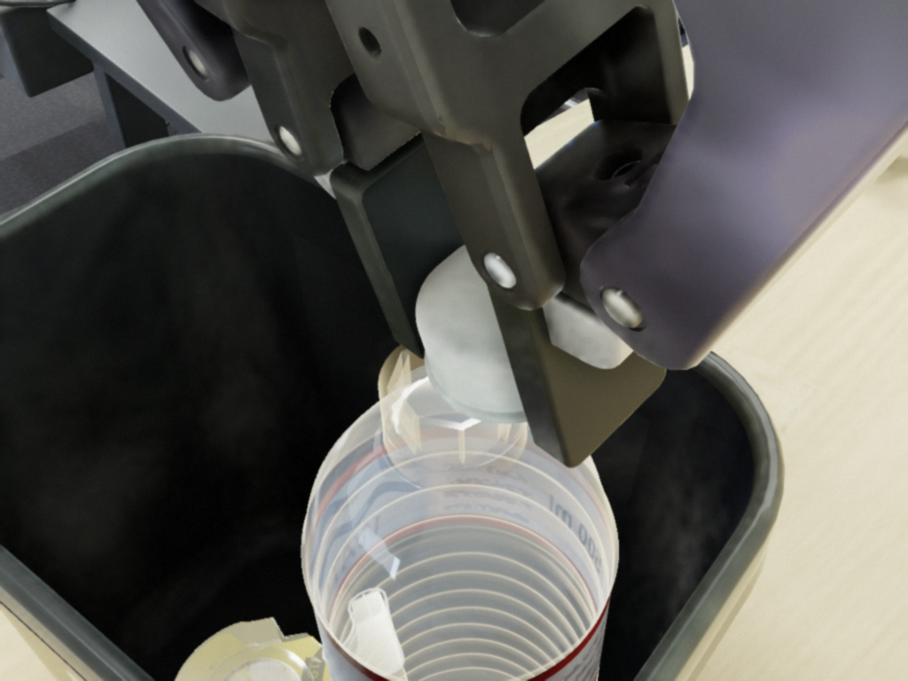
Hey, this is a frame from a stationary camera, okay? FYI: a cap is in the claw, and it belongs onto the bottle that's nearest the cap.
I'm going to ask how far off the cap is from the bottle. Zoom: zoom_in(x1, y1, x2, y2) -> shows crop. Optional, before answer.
zoom_in(360, 170, 820, 630)
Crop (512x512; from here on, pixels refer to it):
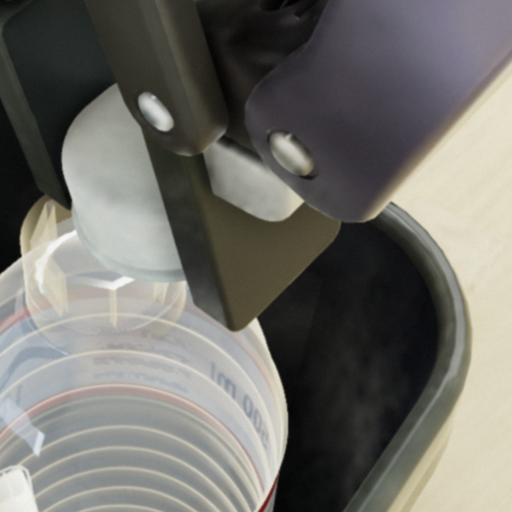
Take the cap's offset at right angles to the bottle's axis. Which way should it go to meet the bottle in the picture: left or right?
Left
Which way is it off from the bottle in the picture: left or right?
Right
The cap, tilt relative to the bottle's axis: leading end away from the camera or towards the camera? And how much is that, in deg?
3° away
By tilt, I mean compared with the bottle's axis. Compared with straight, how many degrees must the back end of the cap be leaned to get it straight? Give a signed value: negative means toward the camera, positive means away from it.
+3°
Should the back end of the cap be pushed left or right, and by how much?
Right, 11°
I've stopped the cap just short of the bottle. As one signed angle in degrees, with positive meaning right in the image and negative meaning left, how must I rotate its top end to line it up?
11°
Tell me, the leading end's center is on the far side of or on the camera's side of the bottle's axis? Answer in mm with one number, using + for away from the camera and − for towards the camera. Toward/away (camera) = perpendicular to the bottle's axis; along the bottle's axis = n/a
-7.6
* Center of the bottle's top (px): (103, 233)
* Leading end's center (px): (177, 196)
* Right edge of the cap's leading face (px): (284, 181)
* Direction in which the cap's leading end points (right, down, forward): [0.22, 0.64, 0.73]
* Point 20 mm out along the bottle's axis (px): (99, 136)
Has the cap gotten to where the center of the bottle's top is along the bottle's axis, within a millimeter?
No
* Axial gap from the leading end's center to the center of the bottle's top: 15.9 mm
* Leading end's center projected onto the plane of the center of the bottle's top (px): (175, 271)
